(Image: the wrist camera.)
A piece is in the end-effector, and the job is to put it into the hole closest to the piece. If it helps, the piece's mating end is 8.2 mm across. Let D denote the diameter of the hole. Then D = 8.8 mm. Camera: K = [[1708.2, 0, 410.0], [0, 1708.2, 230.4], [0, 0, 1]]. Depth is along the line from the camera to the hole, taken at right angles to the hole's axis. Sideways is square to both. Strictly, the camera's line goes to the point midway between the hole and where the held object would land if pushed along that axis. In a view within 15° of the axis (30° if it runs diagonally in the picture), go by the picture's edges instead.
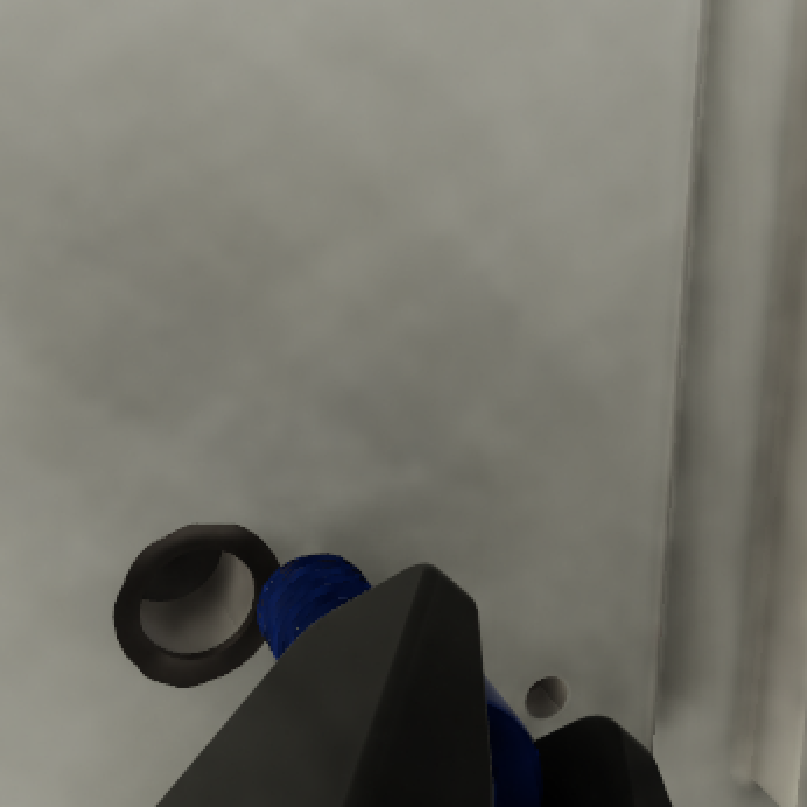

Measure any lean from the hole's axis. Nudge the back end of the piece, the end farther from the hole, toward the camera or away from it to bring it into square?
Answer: Away from it
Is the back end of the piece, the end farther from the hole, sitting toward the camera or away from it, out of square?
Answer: Toward the camera
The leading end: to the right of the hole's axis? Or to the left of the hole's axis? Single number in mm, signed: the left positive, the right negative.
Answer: -6.8
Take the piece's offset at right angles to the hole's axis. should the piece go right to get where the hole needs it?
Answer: no
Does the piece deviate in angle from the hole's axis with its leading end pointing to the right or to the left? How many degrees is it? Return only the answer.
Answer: 1 deg right
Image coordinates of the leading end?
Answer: (312, 603)
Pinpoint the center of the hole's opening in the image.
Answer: (199, 605)
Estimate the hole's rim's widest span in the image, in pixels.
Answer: 124
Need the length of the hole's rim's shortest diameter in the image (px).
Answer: 104
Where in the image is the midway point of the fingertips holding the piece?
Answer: (452, 674)
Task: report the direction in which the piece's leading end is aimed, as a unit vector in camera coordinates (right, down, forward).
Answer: [-0.31, -0.19, 0.93]
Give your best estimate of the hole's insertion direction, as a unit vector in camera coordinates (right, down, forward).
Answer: [-0.37, -0.26, 0.89]
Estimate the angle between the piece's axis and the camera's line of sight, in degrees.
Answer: 28
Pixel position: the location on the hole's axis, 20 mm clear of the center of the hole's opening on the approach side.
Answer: (281, 750)
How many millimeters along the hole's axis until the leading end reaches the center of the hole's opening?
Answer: 5.4 mm
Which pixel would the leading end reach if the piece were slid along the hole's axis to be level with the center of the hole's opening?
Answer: (289, 571)
